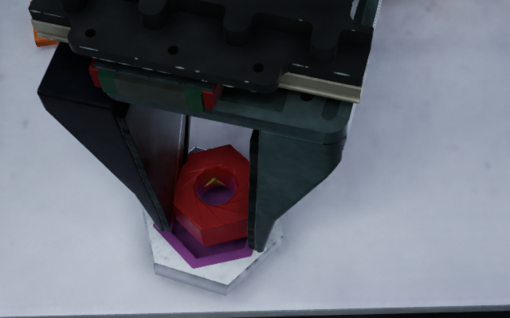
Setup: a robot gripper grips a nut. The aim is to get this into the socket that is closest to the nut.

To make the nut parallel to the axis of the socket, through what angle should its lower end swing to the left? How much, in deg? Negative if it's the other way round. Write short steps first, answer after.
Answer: Lower end at (218, 204)
10 mm back along its center line: (216, 191)
If it were straight, that would be at (220, 194)
The difference has a component of 4.0 px to the left
At about 3.07 px/mm, that's 4.0 / 3.07 = 1.3 mm
Its back end leans asin(1.3 / 10) = 7° that way, so its lower end points to the right
So: +7

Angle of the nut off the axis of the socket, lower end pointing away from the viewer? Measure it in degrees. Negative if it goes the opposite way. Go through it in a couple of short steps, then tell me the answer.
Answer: If it were straight, the nut would be seen about 19° from end-on
It's seen about 26° from end-on
Its back end leans 26 - 19 = 7° away from the viewer, so its lower end points toward the viewer
So: -7

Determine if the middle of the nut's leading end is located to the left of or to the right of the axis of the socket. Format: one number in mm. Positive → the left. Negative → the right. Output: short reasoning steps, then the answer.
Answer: Lower end at (218, 204), socket at (211, 213)
Gap along the axis ≈ 5.5 mm
Pushed straight in, it lands at (218, 209)
Its miss has a component of 6.6 px to the right
Scale that way ≈ 2.92 px/mm
Offset = 6.6 / 2.92 = 2.3 mm
So: -2.3

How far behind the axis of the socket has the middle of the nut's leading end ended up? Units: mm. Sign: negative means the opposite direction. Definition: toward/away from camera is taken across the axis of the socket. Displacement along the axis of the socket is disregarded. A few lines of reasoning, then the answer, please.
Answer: Lower end at (218, 204), socket at (211, 213)
Gap along the axis ≈ 5.5 mm
Pushed straight in, it lands at (218, 209)
Its miss has a component of 5.3 px away from the viewer
Scale that way ≈ 2.77 px/mm
Offset = 5.3 / 2.77 = 1.9 mm
So: +1.9

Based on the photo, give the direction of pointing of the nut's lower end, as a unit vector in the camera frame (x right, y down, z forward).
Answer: [0.04, 0.48, 0.88]

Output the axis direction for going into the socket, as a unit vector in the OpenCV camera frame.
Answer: [-0.08, 0.37, 0.92]

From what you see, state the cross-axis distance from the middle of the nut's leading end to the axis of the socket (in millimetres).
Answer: 3.0
